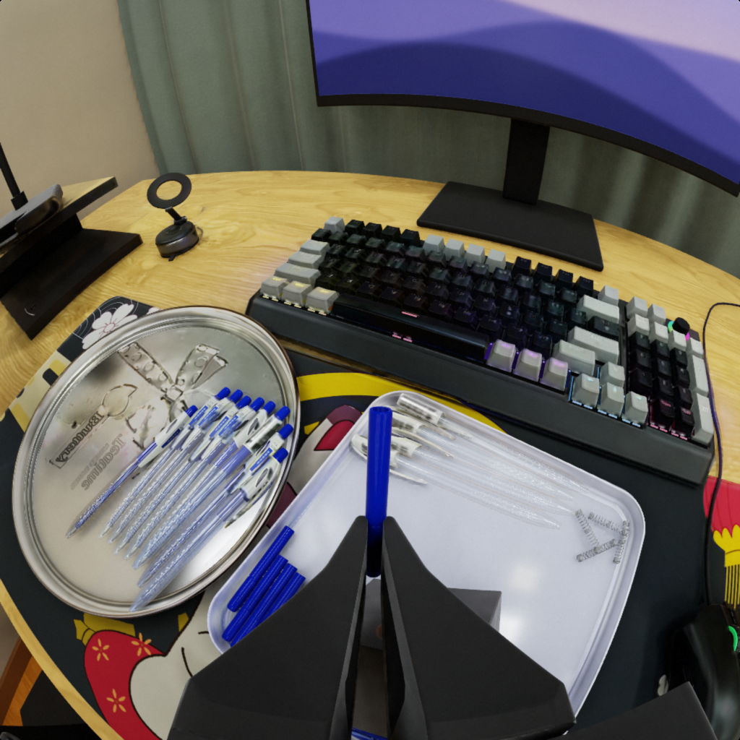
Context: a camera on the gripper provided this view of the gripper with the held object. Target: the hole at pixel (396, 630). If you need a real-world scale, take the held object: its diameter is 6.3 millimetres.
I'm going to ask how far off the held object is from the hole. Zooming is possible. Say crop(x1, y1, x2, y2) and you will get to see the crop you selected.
crop(300, 480, 510, 690)
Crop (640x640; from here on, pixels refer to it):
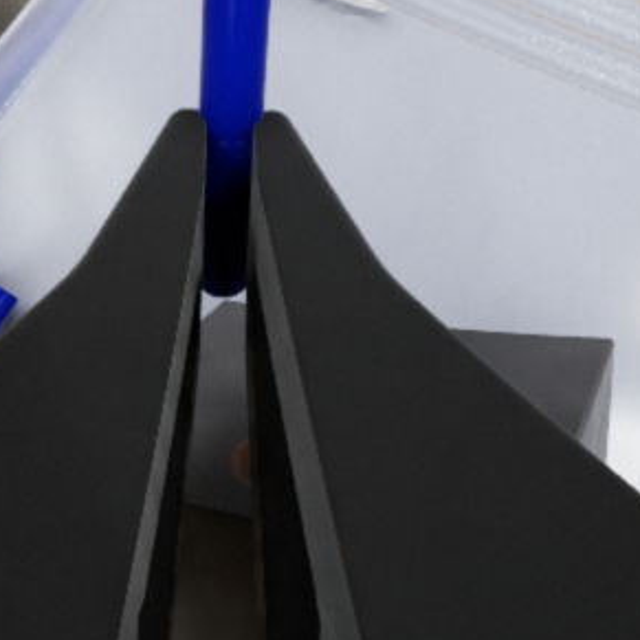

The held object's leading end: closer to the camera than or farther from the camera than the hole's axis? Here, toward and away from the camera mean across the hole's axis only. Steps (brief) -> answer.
Leading end at (222, 284), hole at (295, 458)
Gap along the axis ≈ 19.0 mm
Pushed straight in, it lands at (232, 428)
Its miss has a component of 33.8 px farther from the camera
Scale that way ≈ 4.76 px/mm
Offset = 33.8 / 4.76 = 7.1 mm
Answer: farther

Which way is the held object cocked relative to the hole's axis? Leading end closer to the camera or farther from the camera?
farther

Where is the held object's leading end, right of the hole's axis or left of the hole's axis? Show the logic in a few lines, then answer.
Leading end at (222, 284), hole at (295, 458)
Gap along the axis ≈ 19.0 mm
Pushed straight in, it lands at (232, 428)
Its miss has a component of 61.0 px left
Scale that way ≈ 9.33 px/mm
Offset = 61.0 / 9.33 = 6.5 mm
Answer: left
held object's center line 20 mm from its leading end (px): (230, 137)
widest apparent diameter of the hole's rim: 117 px
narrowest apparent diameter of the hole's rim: 61 px
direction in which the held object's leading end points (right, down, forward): [-0.03, 0.98, 0.19]
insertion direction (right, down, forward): [0.06, 0.99, -0.12]
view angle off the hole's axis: 55°
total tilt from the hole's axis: 19°
